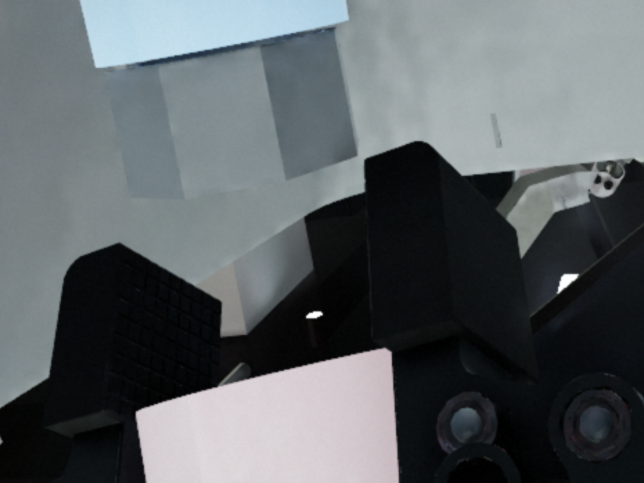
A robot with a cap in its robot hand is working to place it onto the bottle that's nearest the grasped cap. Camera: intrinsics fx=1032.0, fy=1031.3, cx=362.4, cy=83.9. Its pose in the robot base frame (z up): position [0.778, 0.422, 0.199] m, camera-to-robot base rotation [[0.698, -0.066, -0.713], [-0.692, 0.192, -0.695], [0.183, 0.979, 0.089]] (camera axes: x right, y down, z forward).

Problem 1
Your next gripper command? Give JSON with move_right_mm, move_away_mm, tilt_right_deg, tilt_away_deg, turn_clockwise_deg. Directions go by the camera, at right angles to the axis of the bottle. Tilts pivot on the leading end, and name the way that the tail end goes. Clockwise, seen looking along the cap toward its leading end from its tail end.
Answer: {"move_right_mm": -0.1, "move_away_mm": 8.1, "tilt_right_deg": 0, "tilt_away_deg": 22, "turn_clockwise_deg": 0}
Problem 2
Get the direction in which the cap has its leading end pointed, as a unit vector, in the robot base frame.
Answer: [-0.30, -0.22, -0.93]
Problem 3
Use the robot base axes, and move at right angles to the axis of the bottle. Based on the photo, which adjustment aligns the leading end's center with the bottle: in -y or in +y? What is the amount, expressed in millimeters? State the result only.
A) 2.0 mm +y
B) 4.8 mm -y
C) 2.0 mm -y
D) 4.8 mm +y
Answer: B
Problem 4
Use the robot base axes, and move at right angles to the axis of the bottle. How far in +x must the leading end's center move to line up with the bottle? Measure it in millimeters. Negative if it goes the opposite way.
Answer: -6.4
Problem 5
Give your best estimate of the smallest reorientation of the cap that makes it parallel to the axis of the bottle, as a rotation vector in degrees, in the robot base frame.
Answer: [13, -18, 0]
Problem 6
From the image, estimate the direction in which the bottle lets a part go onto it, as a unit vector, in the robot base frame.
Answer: [0.00, 0.00, -1.00]
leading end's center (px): [290, 376]
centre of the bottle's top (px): [249, 168]
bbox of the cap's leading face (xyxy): [135, 339, 440, 412]
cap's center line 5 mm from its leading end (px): [301, 428]
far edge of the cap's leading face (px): [292, 381]
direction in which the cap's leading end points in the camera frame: [-0.23, -0.93, 0.29]
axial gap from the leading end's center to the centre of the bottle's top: 19.6 mm
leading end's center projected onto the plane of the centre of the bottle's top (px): [252, 181]
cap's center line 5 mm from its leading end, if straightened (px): [300, 424]
